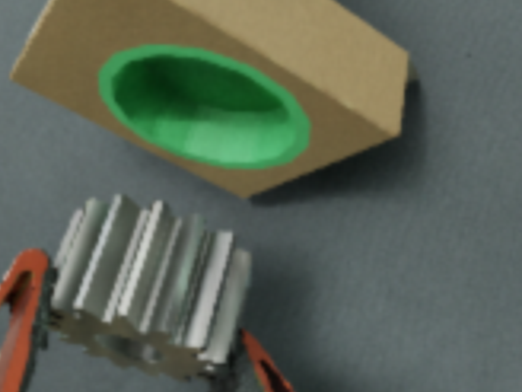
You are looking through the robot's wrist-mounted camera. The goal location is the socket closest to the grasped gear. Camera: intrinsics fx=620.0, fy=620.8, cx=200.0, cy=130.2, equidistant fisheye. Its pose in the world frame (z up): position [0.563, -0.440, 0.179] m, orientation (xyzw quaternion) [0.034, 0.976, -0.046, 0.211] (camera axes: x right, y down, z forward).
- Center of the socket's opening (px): [201, 114]
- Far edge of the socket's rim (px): [189, 153]
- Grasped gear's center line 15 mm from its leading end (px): [143, 305]
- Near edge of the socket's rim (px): [218, 63]
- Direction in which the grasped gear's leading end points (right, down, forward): [0.25, -0.78, 0.58]
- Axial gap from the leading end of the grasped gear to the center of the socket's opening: 29.2 mm
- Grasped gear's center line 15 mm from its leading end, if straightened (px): [143, 307]
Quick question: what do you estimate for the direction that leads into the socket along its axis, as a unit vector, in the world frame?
[-0.13, -0.87, -0.47]
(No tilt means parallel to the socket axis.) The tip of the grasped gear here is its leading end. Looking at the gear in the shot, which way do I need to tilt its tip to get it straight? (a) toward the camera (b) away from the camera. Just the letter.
a
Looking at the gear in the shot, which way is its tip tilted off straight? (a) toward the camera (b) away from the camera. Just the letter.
b
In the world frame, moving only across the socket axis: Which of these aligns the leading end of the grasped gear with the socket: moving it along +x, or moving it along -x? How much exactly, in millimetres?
5.2 mm -x
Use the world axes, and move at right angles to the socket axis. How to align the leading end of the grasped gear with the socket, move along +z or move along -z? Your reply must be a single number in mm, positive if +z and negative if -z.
8.9
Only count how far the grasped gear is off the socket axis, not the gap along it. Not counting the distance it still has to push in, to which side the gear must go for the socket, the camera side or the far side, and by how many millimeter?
To the camera side, 11.0 mm.
